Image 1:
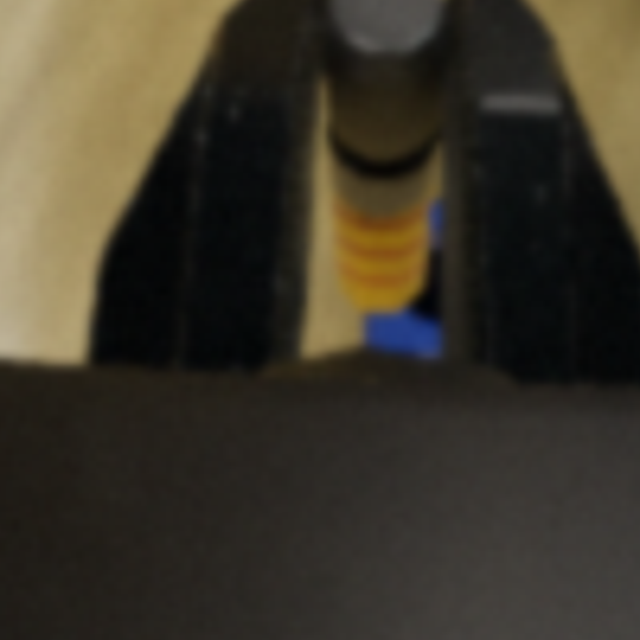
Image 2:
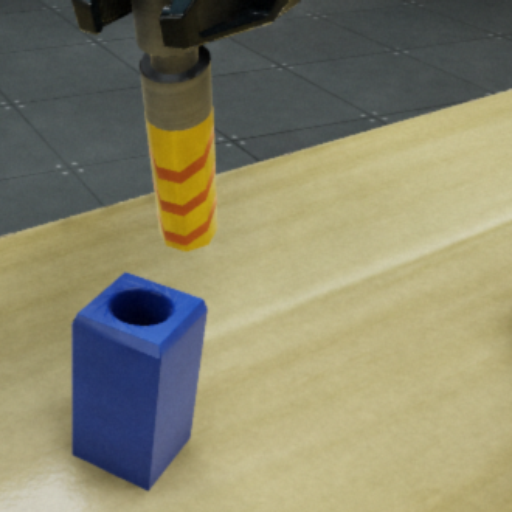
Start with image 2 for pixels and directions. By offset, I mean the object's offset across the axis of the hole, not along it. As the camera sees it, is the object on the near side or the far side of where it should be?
the near side
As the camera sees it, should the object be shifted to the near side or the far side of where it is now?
the far side
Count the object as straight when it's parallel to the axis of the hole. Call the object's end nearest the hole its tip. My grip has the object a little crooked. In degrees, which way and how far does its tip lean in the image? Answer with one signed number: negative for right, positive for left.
-8°
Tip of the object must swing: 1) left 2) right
1
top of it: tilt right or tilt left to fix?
right
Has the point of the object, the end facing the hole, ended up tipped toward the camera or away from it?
Away from it
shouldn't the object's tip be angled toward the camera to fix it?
yes
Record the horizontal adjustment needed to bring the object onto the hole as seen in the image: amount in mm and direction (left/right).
9 mm left
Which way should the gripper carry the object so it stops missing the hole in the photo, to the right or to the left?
It should carry it to the left.
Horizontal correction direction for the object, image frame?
left
